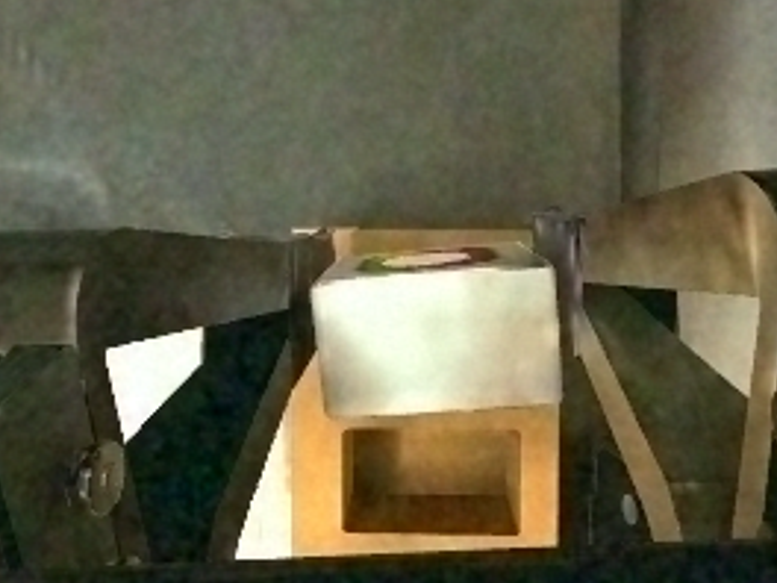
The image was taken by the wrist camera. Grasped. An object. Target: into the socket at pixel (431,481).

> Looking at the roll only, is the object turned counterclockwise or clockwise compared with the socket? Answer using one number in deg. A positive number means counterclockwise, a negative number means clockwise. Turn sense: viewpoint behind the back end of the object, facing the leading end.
+5
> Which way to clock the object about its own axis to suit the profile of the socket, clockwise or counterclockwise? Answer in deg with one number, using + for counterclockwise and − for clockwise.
-5
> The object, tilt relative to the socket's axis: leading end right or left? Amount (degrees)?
right, 1°
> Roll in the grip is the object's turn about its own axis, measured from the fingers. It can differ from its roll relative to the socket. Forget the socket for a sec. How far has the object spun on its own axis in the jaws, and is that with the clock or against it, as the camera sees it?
2 degrees against the clock
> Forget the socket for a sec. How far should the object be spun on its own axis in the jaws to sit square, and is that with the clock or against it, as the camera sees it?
2 degrees with the clock
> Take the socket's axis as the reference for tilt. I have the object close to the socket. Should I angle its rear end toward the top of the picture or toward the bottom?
Top
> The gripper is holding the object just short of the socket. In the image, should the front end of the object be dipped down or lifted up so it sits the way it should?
down
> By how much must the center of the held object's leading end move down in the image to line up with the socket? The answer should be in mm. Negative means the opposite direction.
+42.4
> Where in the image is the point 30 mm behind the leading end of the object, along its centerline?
(433, 334)
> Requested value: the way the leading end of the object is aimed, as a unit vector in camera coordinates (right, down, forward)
[0.02, -0.13, 0.99]
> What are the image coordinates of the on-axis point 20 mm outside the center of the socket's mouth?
(432, 522)
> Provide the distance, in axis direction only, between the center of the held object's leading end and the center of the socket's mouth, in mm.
9.6 mm
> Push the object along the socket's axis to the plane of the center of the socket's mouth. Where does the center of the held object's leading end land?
(432, 294)
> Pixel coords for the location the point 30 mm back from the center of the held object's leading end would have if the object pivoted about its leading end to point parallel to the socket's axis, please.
(436, 316)
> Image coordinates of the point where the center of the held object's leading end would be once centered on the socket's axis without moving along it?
(431, 499)
